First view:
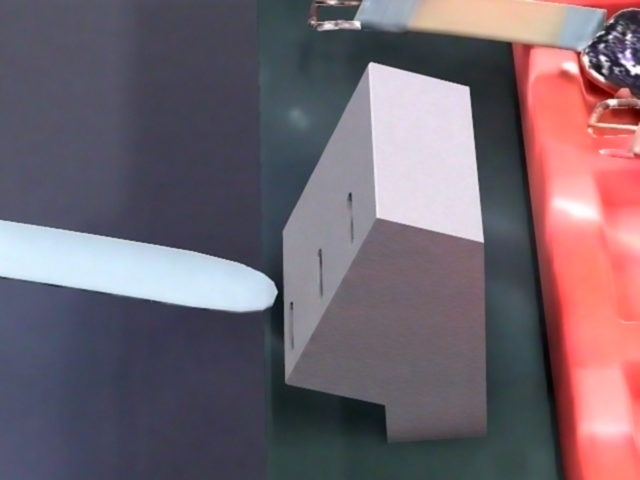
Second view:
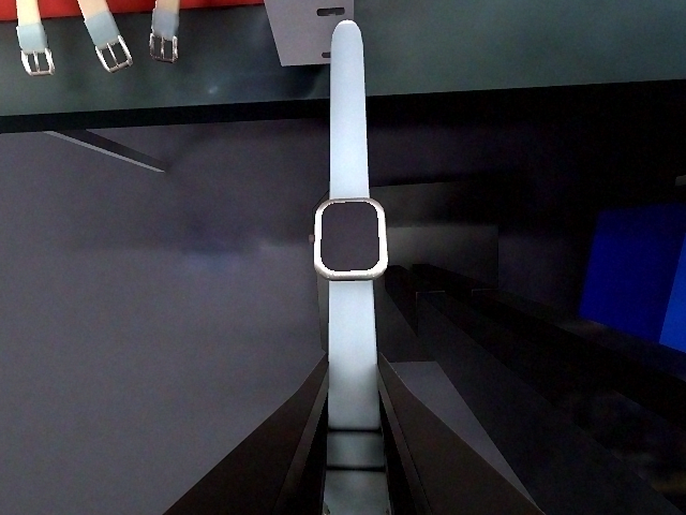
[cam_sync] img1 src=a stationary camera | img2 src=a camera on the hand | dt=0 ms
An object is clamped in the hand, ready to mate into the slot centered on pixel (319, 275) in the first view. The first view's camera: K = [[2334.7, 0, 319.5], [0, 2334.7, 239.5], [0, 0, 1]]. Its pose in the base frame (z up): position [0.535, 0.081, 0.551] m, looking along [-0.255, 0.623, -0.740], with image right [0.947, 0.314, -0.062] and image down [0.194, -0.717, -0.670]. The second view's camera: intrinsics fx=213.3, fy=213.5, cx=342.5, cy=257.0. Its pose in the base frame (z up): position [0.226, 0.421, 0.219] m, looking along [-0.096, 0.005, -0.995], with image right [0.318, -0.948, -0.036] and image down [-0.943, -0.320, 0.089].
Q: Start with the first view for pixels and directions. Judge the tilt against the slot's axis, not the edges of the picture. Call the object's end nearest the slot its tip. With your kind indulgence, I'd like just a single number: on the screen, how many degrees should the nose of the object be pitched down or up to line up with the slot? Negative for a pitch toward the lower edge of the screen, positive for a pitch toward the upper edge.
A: -3°
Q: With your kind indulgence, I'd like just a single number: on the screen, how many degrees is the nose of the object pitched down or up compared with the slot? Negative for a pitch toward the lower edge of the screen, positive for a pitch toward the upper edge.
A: +3°
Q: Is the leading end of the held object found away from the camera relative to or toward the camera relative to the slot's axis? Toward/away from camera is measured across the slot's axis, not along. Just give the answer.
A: Toward
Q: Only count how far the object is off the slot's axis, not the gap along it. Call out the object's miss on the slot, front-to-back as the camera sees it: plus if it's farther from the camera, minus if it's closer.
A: -7.3 mm
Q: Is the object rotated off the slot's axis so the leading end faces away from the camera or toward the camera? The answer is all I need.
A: Toward
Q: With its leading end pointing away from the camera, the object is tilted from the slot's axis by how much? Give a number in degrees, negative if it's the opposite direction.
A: -3
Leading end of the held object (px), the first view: x=276, y=294
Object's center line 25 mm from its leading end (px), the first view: x=188, y=280
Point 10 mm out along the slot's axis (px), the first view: x=286, y=268
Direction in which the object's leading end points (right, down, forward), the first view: [0.96, 0.17, 0.22]
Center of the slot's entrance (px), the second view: x=330, y=12
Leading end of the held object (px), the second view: x=346, y=22
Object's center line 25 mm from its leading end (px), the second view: x=347, y=49
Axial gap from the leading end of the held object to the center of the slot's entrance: 13.0 mm
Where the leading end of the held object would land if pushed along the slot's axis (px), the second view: x=346, y=11
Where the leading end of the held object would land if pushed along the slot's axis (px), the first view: x=320, y=304
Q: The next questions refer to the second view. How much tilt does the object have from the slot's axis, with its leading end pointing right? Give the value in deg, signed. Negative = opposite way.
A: -1
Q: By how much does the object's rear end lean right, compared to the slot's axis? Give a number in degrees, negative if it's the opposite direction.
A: 1
